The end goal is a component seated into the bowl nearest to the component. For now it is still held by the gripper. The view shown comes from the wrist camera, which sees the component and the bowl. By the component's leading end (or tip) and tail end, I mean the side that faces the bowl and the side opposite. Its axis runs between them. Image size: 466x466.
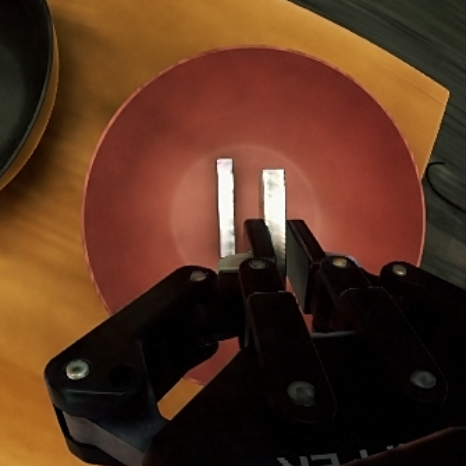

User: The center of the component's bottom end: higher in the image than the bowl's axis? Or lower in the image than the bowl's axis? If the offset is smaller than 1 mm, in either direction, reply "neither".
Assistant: lower

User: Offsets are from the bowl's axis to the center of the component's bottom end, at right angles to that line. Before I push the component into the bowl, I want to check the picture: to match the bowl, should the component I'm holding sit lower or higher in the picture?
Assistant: higher

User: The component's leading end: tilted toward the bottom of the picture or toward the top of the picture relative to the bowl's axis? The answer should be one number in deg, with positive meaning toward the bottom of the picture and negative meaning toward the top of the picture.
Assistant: 0

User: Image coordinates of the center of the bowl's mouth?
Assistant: (264, 219)

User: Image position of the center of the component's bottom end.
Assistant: (269, 240)

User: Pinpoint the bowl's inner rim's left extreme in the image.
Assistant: (83, 220)

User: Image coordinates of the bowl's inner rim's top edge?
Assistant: (261, 47)

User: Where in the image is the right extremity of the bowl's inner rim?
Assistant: (422, 223)

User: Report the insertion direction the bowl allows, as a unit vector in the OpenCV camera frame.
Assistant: [0.00, -0.12, 0.99]

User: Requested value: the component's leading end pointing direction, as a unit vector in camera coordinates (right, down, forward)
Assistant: [0.01, -0.11, 0.99]

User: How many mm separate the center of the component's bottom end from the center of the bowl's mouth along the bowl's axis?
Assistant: Hard to tell from nearly end-on: about 7 to 27 mm. A look from the side would settle it.

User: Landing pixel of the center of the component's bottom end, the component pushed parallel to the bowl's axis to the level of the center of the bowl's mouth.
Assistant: (263, 238)
